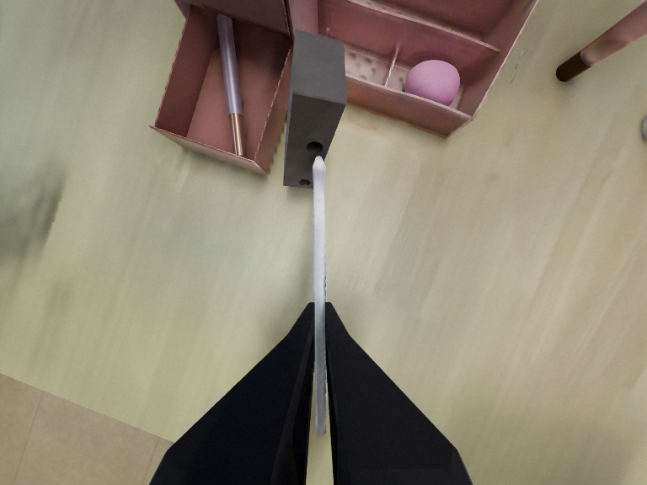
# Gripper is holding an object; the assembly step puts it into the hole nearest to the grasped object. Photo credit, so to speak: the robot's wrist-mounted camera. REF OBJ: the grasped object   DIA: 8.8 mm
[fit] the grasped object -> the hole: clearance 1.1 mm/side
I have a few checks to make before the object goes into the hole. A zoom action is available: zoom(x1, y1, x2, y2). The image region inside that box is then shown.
zoom(290, 110, 390, 210)
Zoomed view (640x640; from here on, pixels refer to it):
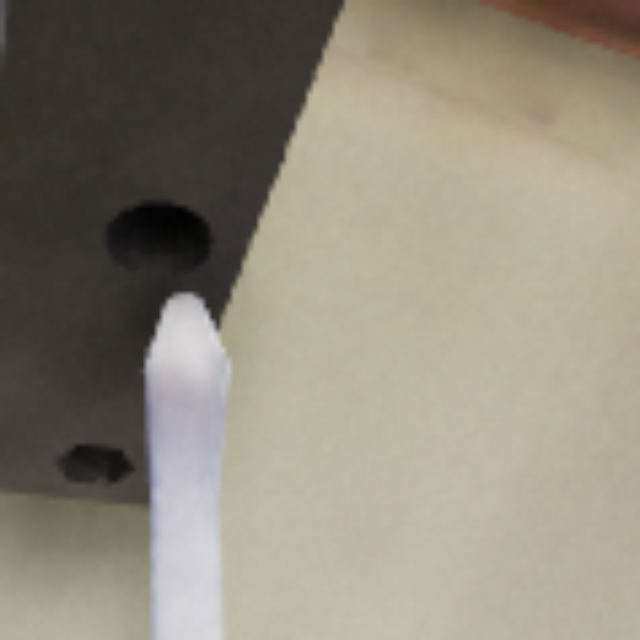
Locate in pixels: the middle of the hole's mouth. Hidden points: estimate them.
(159, 241)
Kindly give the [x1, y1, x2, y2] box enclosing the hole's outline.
[104, 202, 213, 277]
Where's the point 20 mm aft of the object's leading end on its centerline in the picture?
(185, 472)
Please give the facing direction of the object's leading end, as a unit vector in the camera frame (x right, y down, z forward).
[-0.01, -0.95, 0.32]
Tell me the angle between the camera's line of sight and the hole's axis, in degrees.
51
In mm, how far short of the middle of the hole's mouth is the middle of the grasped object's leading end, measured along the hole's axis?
2 mm
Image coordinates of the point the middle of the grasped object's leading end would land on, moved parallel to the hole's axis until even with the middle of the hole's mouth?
(184, 286)
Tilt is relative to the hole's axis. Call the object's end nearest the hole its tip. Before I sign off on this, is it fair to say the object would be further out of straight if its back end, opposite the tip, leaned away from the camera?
No
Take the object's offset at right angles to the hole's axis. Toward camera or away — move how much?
7 mm toward the camera.
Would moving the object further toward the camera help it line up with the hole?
Yes
